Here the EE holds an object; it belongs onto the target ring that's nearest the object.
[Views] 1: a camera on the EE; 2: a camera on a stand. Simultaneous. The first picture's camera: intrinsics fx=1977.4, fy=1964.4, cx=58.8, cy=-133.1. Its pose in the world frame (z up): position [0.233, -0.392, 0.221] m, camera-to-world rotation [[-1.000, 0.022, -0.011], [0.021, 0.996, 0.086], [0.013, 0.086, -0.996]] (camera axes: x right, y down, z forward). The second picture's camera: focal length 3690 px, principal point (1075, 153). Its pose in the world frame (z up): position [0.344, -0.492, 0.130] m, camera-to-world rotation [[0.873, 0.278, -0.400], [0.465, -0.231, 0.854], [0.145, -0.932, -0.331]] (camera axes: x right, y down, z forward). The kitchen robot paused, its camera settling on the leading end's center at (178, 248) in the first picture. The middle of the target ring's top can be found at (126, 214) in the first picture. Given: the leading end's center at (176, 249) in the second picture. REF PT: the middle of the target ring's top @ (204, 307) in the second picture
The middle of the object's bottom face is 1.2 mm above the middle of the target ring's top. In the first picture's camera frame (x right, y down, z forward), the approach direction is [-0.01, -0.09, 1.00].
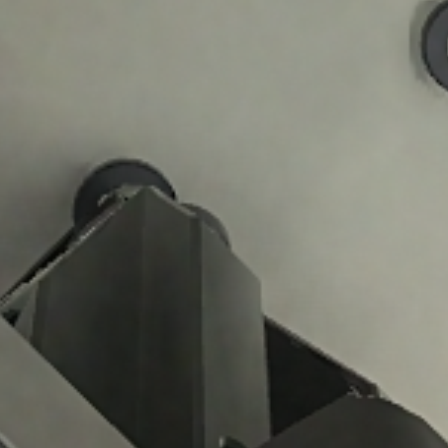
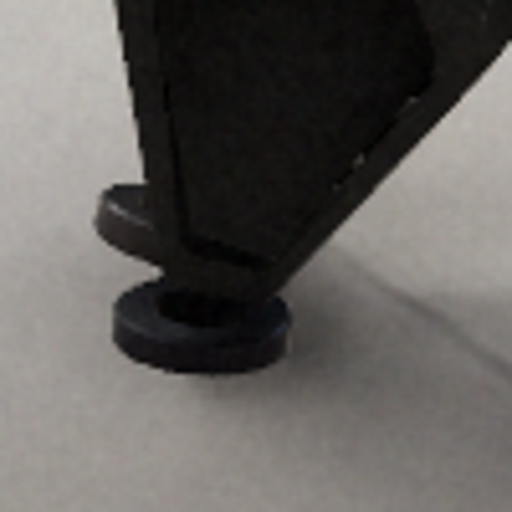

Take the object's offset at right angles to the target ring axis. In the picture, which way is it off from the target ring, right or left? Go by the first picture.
right
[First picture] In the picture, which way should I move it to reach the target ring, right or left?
left
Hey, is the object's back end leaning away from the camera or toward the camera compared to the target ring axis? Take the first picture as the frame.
Away
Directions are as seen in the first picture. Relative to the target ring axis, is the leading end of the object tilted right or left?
Right
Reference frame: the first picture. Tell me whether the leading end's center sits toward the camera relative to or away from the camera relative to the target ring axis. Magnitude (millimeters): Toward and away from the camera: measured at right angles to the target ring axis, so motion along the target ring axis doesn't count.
Away, 4 mm
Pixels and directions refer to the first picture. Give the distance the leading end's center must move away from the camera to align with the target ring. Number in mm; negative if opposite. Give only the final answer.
-4
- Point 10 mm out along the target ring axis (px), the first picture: (131, 246)
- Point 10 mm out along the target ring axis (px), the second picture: (216, 134)
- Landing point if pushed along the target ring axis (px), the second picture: (175, 269)
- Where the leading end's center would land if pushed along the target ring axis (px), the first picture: (177, 245)
